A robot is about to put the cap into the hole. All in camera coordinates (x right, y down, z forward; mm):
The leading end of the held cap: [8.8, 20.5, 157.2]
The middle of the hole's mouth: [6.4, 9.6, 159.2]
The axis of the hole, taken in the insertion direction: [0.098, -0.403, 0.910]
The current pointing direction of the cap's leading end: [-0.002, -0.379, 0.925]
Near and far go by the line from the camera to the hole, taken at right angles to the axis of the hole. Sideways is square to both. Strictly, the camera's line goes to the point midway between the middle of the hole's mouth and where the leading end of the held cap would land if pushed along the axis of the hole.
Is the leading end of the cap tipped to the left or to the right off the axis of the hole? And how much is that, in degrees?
Left, 5.6°

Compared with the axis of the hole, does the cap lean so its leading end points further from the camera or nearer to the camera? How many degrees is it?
Further, 2.1°

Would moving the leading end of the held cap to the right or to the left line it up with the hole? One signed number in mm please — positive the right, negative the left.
-3.7

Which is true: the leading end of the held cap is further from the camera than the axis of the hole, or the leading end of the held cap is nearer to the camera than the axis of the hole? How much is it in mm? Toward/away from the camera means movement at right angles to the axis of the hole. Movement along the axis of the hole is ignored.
Further, 8.9 mm
